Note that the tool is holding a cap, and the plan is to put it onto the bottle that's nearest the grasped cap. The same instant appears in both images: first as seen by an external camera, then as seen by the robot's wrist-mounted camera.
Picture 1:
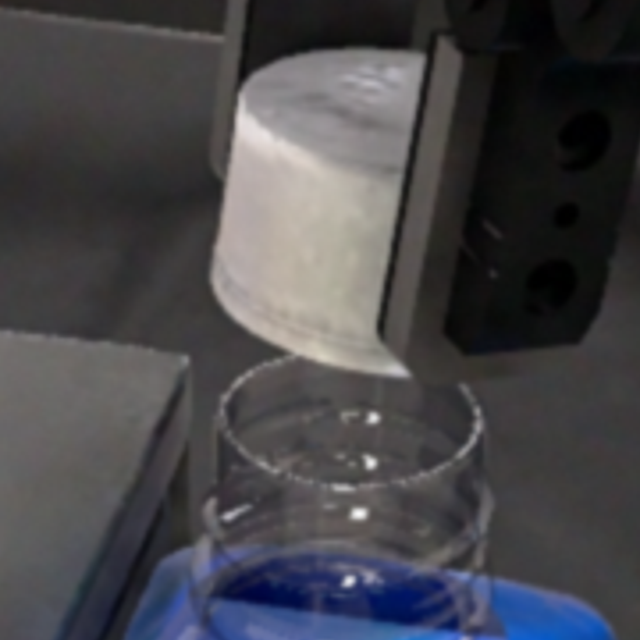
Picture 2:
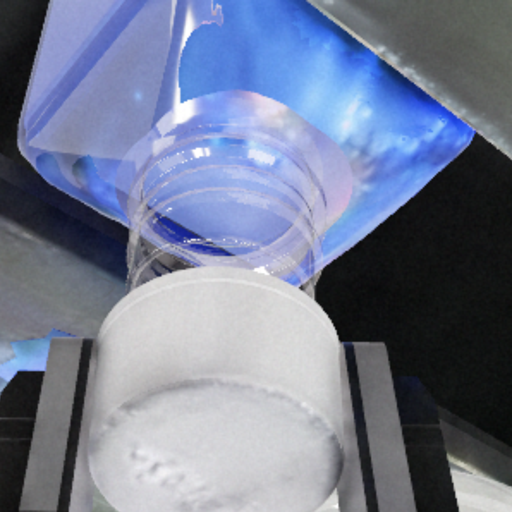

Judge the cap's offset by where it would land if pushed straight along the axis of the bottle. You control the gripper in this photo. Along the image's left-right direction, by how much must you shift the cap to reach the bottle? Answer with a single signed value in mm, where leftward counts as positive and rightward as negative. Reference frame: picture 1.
+4 mm

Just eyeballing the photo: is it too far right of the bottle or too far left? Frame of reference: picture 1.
It's too far right.

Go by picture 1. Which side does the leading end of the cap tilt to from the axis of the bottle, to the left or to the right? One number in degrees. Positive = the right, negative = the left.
-5.8

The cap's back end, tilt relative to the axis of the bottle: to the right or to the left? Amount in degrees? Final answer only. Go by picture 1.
5.8 degrees right

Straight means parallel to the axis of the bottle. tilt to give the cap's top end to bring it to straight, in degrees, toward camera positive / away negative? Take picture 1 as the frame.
+1.7°

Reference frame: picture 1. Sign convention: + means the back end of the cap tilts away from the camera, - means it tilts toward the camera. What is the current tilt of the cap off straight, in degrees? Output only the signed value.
+1.7

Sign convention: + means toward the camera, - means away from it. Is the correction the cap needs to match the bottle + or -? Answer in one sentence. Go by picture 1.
The correction is +.

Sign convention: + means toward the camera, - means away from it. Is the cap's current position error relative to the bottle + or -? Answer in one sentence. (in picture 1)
The error is -.
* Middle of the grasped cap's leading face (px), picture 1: (383, 293)
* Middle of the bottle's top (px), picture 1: (350, 413)
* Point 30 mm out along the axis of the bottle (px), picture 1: (355, 188)
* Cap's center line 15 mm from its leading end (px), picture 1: (400, 176)
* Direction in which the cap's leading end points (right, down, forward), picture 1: [-0.10, 0.86, 0.50]
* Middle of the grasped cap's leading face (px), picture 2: (217, 359)
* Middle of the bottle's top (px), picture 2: (219, 305)
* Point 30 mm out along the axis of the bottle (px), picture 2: (212, 442)
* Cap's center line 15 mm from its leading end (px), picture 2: (216, 427)
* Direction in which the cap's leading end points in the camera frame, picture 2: [0.02, -0.69, 0.72]
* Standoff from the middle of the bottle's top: 16 mm
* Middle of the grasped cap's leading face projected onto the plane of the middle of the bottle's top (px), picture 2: (221, 290)
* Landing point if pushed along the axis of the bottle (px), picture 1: (379, 408)

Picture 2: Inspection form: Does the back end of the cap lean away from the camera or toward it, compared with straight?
The back end leans 6.0° toward the camera.

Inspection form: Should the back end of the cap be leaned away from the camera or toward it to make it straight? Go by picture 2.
The back end should be leaned 6.0° away from the camera.
